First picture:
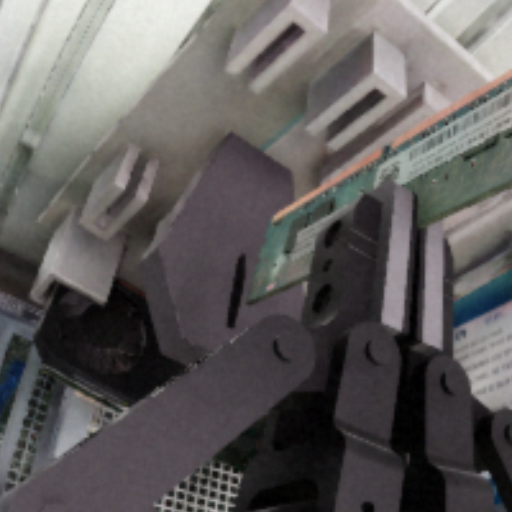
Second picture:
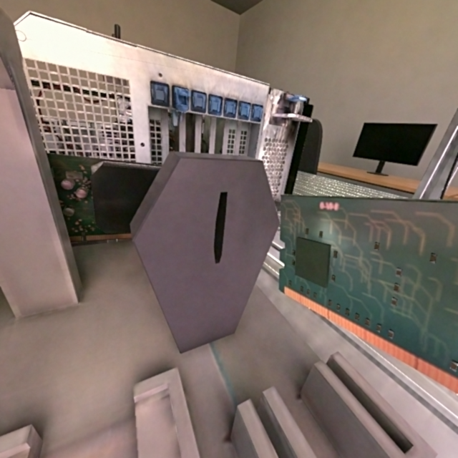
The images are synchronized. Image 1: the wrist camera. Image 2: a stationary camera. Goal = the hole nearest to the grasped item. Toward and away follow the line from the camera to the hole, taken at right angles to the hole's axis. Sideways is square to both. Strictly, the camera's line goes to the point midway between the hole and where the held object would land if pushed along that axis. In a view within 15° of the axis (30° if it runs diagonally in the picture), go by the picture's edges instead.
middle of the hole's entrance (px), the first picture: (237, 289)
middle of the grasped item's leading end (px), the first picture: (259, 260)
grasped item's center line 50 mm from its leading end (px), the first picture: (353, 210)
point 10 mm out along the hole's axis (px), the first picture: (254, 277)
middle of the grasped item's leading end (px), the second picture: (281, 244)
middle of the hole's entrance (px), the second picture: (219, 230)
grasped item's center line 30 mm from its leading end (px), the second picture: (402, 282)
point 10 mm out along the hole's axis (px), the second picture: (230, 242)
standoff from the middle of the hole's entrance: 25.9 mm
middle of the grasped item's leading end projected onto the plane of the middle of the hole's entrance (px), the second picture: (240, 214)
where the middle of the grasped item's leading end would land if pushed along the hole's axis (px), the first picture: (213, 293)

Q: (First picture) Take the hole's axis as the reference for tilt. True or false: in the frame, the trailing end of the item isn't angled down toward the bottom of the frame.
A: False

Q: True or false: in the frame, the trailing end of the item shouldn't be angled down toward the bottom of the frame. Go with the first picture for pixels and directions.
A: True

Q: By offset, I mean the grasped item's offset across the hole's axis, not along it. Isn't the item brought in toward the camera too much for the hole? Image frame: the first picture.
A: Yes

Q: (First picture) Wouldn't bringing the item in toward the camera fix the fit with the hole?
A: No

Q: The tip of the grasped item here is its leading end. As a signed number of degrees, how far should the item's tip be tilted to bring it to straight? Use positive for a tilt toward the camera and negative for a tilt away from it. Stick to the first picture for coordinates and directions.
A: +15°

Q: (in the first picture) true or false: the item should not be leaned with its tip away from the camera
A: true

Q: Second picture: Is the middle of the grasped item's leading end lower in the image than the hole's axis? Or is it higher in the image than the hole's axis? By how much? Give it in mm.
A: higher, 10.6 mm

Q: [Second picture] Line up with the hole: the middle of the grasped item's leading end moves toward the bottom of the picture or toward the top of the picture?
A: down
